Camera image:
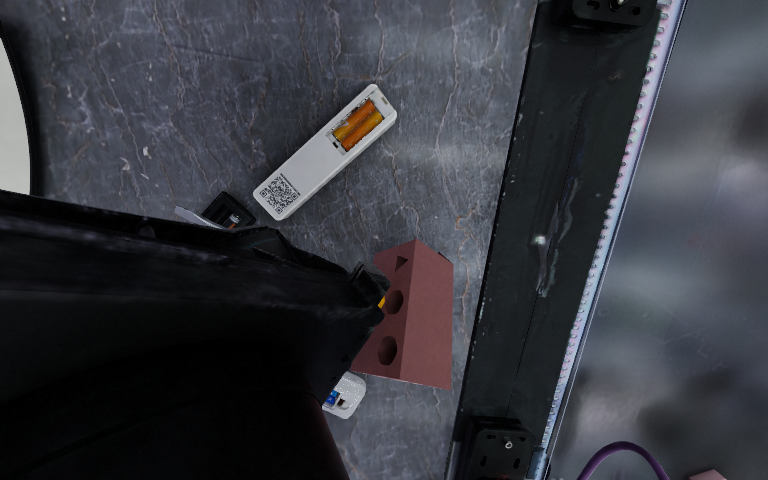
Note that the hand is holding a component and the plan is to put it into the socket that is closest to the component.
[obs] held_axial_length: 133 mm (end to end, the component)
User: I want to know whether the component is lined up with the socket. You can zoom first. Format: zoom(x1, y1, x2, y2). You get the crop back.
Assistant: zoom(330, 260, 430, 360)
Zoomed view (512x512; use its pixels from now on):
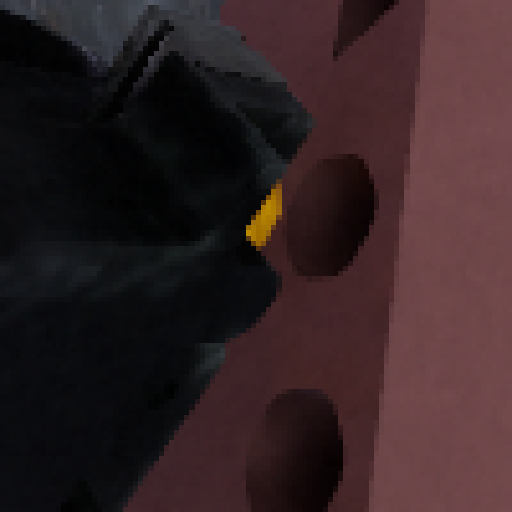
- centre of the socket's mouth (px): [328, 215]
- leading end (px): [266, 220]
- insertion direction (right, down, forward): [0.72, 0.45, 0.52]
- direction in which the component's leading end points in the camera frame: [0.81, 0.47, 0.36]
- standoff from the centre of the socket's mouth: 0.49 cm
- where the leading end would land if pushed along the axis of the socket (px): [290, 231]
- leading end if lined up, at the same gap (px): [304, 204]
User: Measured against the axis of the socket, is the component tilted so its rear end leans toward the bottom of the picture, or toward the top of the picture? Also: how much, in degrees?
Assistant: up, 1.0 degrees
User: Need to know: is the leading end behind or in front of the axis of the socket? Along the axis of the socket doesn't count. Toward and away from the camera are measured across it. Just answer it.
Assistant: behind
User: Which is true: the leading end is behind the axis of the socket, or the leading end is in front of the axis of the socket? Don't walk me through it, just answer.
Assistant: behind
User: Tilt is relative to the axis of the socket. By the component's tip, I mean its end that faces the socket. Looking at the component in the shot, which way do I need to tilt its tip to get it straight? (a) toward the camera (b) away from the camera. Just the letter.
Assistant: b
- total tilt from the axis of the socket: 10.6 degrees
